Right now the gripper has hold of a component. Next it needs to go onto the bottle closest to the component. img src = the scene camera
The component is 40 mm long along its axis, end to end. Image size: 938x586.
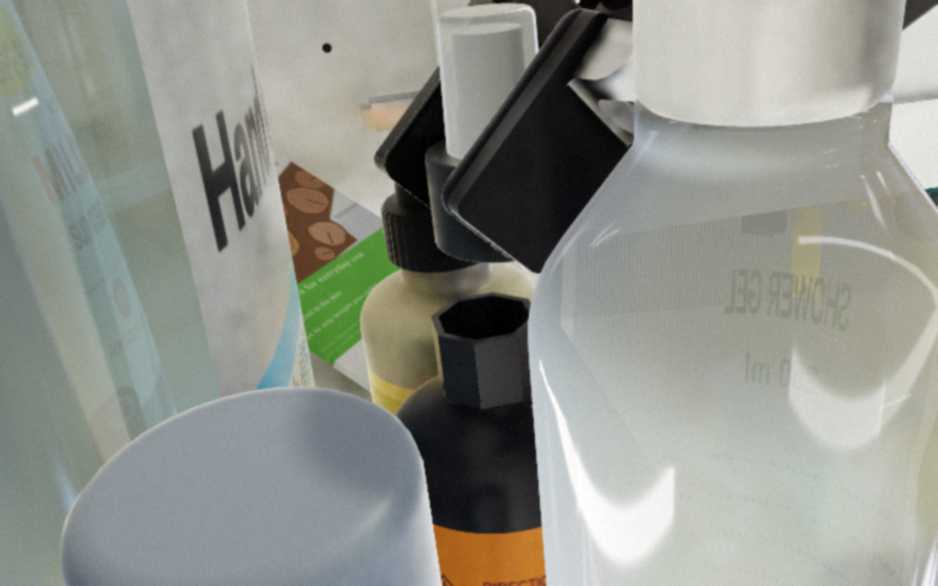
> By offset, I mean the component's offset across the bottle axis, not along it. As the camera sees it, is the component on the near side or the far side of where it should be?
the far side

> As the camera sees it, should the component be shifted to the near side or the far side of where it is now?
the near side

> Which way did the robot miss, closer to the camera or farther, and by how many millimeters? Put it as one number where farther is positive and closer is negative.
+4.5 mm

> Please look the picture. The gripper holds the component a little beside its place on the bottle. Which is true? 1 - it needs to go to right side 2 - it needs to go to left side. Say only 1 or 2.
2

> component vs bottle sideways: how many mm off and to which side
5.0 mm, right
